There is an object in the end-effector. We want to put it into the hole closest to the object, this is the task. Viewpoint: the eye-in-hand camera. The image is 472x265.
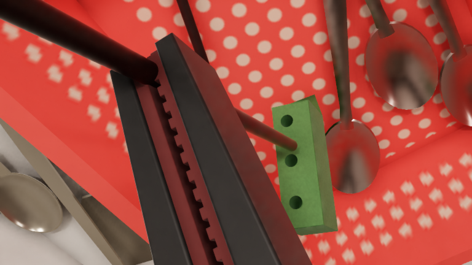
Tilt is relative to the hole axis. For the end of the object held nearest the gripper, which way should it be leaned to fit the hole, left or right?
left
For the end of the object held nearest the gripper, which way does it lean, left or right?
right
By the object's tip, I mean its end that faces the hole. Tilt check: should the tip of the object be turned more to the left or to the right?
right
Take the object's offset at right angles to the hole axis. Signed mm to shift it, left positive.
4.9 mm
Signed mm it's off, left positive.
-4.9 mm
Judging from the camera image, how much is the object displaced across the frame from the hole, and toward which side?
4.9 mm toward the right
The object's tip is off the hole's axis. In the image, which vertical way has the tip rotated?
Up
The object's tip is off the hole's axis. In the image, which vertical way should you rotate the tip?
Down
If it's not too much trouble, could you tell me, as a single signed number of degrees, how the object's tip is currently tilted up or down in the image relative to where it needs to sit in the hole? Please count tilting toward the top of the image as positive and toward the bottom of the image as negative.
+8°
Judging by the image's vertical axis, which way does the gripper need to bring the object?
Down
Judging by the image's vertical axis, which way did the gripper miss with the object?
Up
